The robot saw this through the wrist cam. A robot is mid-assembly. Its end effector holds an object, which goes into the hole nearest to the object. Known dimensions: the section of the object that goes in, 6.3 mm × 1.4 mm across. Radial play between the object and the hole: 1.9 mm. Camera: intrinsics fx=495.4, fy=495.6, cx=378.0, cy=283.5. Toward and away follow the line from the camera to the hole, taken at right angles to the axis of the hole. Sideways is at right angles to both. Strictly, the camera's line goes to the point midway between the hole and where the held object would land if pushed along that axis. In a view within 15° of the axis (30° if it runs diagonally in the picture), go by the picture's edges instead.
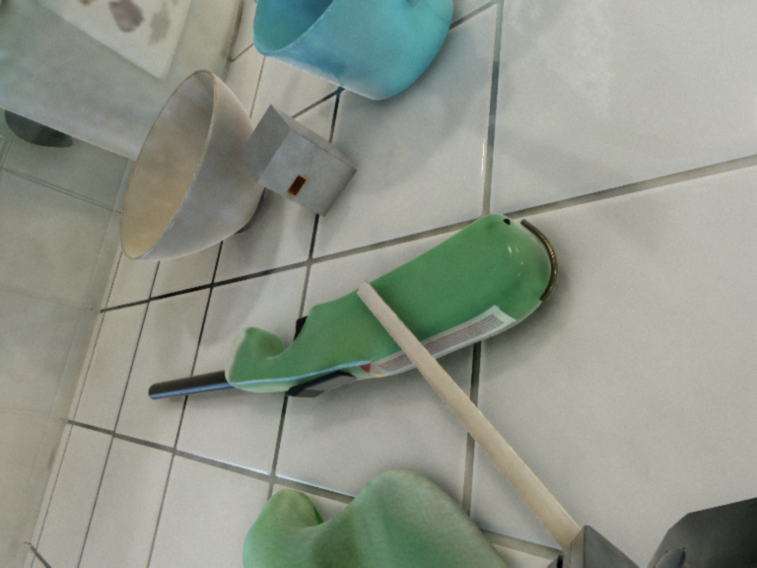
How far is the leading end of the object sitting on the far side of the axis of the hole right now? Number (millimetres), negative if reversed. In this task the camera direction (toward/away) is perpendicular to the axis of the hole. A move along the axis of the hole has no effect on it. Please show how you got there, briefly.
Leading end at (361, 286), hole at (297, 185)
Gap along the axis ≈ 87.0 mm
Pushed straight in, it lands at (293, 187)
Its miss has a component of 0.1 px to the far side
Scale that way ≈ 1.7 px/mm
Offset = 0.1 / 1.7 = 0.1 mm
Answer: +0.1

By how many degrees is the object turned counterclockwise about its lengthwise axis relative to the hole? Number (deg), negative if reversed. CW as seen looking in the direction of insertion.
+1

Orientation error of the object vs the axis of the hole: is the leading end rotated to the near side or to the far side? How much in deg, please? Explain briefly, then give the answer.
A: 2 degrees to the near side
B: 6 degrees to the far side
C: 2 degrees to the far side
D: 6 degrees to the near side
If it were straight, the object would be seen about 45° from end-on
It's seen about 39° from end-on
Its back end leans 45 - 39 = 6° to the near side, so its leading end points to the far side
Answer: B

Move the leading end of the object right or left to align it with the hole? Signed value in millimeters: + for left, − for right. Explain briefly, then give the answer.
Leading end at (361, 286), hole at (297, 185)
Gap along the axis ≈ 87.0 mm
Pushed straight in, it lands at (293, 187)
Its miss has a component of 3.8 px left
Scale that way ≈ 1.94 px/mm
Offset = 3.8 / 1.94 = 2.0 mm
Answer: -2.0
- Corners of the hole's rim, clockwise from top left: (298, 175), (306, 179), (295, 195), (287, 191)
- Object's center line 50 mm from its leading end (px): (425, 364)
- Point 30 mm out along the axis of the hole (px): (316, 213)
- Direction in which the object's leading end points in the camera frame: [-0.43, -0.48, 0.76]
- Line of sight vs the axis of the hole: 32 degrees
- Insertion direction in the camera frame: [-0.42, -0.58, 0.69]
